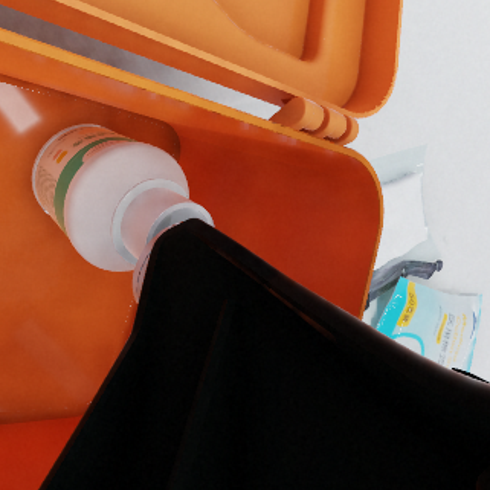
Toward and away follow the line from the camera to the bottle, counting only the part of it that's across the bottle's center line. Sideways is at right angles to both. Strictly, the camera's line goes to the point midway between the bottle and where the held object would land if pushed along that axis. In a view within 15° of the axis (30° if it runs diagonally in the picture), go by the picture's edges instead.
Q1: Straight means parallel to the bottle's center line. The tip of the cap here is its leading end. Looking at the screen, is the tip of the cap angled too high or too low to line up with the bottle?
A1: Too high

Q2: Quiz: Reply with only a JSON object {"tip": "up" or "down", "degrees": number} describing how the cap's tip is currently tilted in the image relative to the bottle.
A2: {"tip": "up", "degrees": 5}

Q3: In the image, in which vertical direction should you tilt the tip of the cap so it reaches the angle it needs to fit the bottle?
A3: Down

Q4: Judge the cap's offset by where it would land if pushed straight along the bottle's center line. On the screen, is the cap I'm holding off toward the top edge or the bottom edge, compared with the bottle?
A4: bottom
